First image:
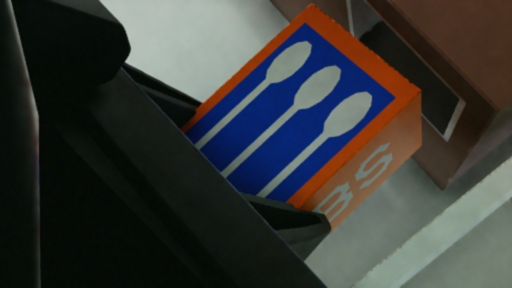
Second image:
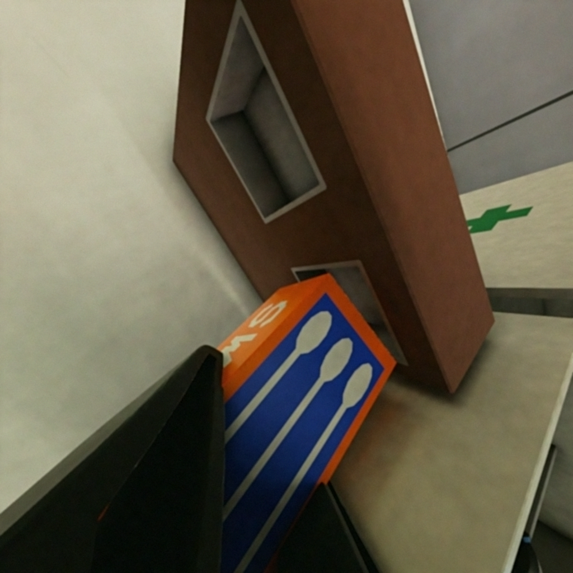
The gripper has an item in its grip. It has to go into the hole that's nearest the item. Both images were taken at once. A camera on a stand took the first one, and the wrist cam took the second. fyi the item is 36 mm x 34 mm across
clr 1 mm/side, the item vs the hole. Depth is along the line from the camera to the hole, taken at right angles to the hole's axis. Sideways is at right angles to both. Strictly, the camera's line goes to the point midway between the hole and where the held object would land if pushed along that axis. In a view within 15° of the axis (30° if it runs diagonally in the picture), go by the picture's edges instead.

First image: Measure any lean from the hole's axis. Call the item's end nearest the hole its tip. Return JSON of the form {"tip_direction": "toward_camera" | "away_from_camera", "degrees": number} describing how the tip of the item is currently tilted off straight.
{"tip_direction": "away_from_camera", "degrees": 4.4}

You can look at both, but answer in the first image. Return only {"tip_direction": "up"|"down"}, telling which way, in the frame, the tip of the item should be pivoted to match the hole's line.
{"tip_direction": "down"}

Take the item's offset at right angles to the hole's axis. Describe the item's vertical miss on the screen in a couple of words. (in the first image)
Too far up

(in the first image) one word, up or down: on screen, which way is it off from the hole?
up

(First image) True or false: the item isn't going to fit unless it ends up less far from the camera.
False

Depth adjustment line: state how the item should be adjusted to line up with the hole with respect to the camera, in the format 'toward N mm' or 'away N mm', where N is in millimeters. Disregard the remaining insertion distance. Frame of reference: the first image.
away 1.8 mm

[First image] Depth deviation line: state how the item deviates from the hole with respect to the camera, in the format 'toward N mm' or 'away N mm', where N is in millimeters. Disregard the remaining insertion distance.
toward 1.8 mm
